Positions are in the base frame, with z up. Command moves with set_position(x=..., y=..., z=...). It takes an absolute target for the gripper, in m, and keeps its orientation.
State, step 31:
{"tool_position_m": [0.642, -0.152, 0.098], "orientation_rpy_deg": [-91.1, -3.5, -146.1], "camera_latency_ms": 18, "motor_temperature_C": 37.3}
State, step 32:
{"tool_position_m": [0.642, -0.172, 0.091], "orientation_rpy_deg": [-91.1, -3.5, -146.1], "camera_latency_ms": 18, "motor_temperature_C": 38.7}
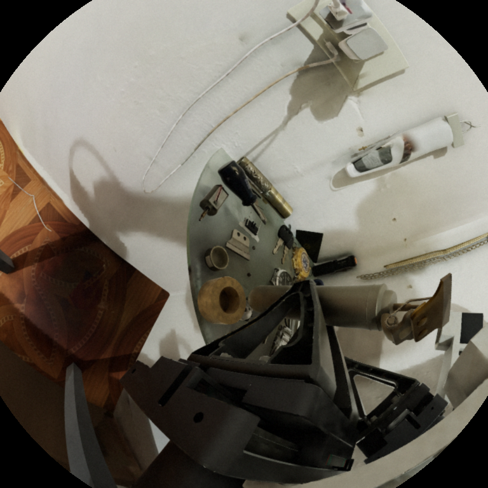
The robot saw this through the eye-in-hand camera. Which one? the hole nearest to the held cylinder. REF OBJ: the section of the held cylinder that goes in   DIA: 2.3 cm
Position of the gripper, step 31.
[0.642, -0.152, 0.098]
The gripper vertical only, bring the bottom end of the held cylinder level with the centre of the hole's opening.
set_position(x=0.642, y=-0.172, z=0.073)
